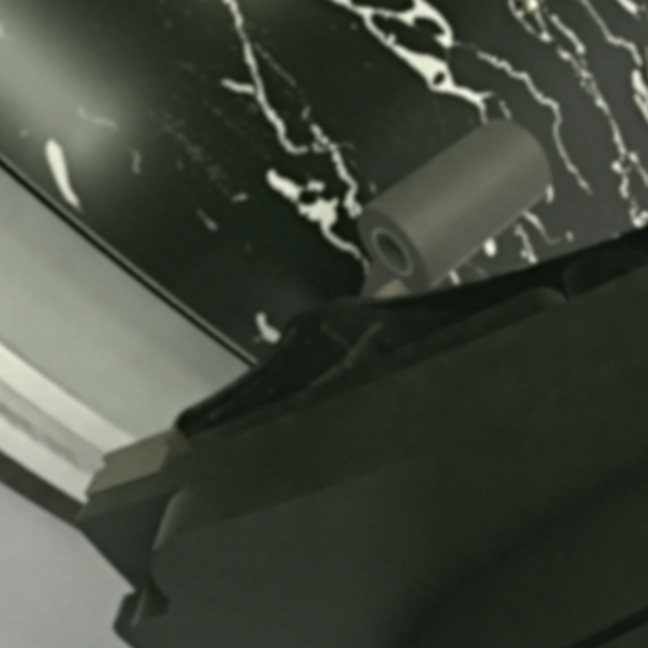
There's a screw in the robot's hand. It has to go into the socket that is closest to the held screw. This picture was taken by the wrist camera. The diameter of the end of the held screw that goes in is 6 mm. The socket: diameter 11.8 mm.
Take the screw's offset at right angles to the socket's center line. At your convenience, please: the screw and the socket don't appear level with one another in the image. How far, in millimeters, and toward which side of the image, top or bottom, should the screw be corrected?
Toward the top, 8.4 mm
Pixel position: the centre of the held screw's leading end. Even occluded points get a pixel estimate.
(402, 287)
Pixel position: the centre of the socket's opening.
(391, 252)
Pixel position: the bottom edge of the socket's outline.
(406, 271)
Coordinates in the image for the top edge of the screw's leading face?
(394, 278)
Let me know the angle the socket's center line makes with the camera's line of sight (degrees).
66°
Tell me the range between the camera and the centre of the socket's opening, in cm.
15.4 cm
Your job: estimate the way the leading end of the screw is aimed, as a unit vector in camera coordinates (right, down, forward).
[0.72, -0.57, 0.40]
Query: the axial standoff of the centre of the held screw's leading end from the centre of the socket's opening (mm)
2.8 mm
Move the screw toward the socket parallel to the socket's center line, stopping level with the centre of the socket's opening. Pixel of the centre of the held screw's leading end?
(411, 281)
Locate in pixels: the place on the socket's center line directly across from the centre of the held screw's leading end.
(383, 258)
